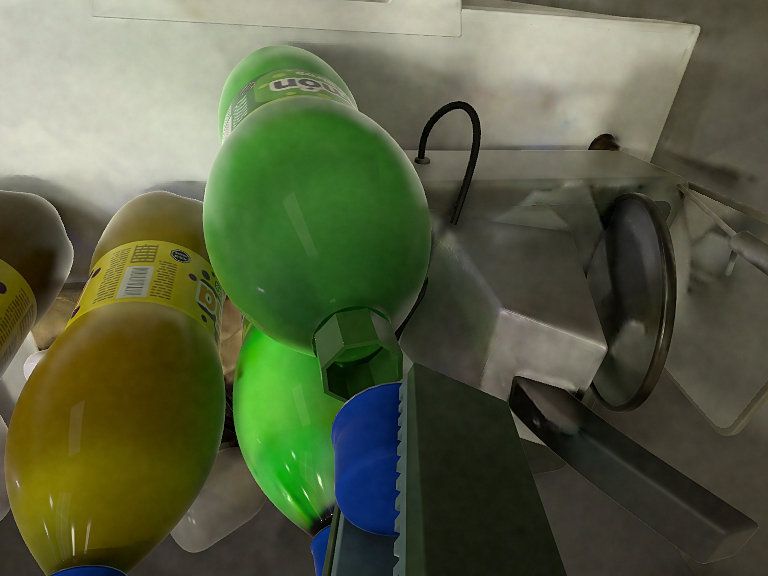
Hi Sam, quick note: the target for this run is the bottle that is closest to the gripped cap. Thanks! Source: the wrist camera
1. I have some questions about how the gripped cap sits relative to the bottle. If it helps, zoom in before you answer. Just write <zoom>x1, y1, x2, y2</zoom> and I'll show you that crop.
<zoom>240, 260, 490, 510</zoom>
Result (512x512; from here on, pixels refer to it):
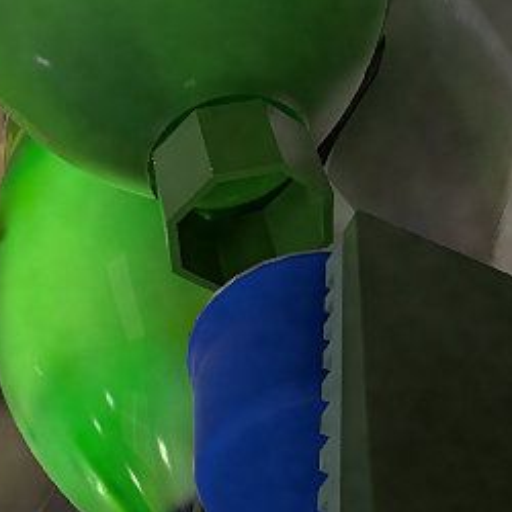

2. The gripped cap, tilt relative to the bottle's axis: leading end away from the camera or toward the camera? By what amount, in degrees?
away, 6.0°

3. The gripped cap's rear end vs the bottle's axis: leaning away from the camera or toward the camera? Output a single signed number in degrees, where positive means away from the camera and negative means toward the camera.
-6.0

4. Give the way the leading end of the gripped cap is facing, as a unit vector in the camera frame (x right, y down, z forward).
[-0.08, -0.50, 0.86]

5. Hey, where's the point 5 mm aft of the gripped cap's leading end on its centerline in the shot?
[324, 383]

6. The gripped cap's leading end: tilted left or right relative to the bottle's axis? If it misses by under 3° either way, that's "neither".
right

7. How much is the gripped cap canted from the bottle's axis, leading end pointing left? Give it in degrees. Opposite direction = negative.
-8.2

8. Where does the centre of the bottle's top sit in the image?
[252, 232]

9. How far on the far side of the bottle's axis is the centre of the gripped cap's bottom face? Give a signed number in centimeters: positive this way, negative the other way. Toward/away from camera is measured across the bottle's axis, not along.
-0.2

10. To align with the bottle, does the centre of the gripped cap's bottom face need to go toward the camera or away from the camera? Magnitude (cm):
away, 0.2 cm

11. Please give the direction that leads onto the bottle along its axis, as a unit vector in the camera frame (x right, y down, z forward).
[-0.24, -0.55, 0.80]

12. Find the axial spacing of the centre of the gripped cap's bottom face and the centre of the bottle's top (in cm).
2.4 cm

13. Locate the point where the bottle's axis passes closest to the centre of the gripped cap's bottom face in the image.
[293, 372]

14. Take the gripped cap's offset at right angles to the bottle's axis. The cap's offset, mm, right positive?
4 mm

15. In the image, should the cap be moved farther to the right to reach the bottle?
No

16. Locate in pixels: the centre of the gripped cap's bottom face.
[320, 350]

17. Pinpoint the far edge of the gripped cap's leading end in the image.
[344, 436]

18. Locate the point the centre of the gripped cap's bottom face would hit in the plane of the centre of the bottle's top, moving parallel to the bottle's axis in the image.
[274, 213]
